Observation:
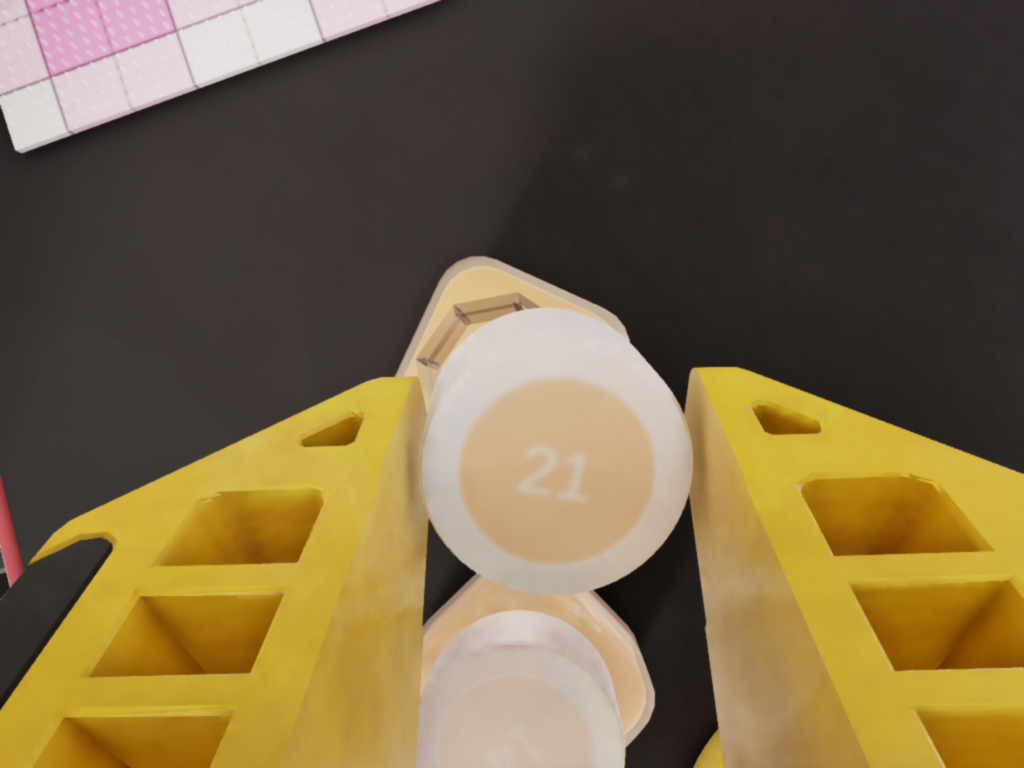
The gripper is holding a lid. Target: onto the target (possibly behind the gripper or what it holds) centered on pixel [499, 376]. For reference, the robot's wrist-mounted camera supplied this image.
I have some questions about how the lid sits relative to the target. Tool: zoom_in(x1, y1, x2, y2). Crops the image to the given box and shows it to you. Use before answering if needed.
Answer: zoom_in(330, 150, 790, 610)
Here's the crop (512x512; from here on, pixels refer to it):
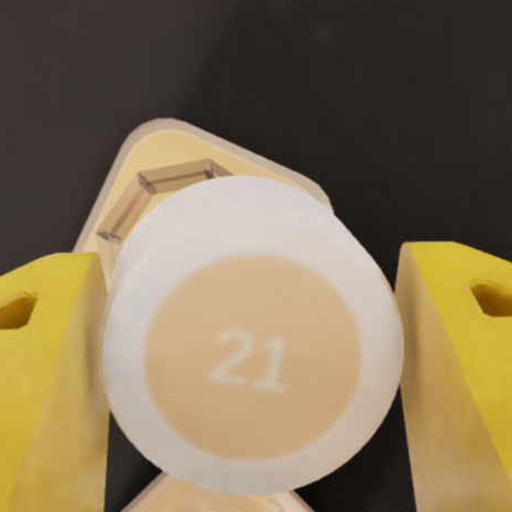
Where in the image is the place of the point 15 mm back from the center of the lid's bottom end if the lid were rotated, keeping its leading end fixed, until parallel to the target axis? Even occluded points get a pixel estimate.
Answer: [237, 304]
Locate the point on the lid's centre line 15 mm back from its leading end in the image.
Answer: [249, 346]
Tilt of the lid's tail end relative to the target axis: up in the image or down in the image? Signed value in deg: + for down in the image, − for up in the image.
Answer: +15
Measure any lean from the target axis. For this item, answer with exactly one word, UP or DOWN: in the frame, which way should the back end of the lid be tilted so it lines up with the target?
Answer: UP
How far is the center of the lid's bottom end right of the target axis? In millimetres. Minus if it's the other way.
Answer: +6.1
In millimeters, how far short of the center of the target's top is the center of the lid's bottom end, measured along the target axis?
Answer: Unclear when looking along the axis: roughly 0 to 13 mm. A look from the side would settle it.
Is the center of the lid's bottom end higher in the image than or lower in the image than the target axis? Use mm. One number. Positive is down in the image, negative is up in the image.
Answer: +5.9
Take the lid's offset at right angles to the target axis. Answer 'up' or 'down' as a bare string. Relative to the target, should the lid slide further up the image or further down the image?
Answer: up
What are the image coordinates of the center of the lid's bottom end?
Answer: [239, 302]
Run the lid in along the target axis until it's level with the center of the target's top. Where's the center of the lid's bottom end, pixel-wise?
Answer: [239, 301]
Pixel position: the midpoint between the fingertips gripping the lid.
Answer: [245, 280]
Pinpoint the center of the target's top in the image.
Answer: [189, 252]
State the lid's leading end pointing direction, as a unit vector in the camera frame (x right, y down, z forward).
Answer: [-0.03, -0.23, 0.97]
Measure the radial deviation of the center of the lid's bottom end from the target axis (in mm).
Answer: 8.5 mm
